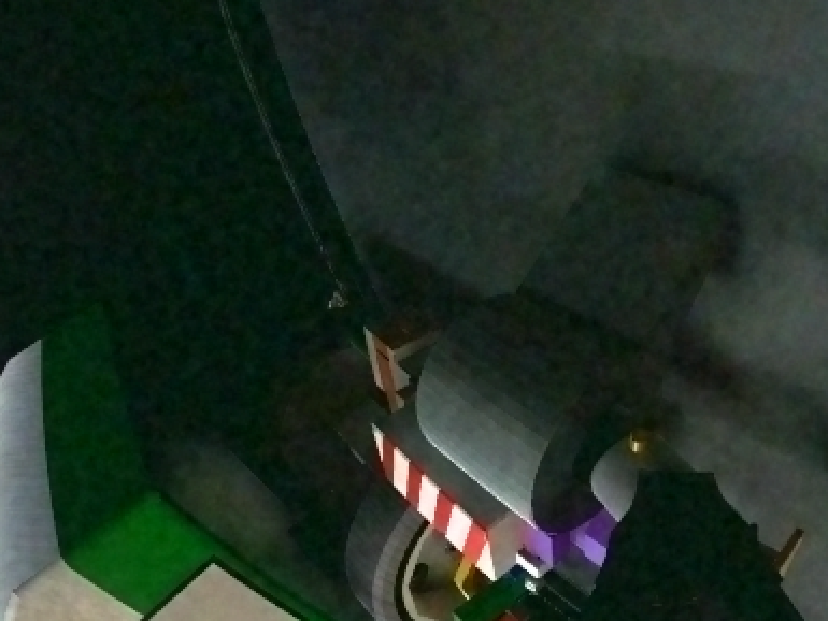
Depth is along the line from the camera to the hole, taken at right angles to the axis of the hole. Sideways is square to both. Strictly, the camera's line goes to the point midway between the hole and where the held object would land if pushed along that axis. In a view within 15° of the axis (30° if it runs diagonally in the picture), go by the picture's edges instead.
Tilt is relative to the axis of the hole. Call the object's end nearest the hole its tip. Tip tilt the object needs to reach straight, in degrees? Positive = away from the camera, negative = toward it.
-6°

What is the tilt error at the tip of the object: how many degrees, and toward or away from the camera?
6° away from the camera

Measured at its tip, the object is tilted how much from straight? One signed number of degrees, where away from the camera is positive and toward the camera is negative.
+6°

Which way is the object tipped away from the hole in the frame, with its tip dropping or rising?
rising

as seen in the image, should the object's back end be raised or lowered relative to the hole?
it should be raised.
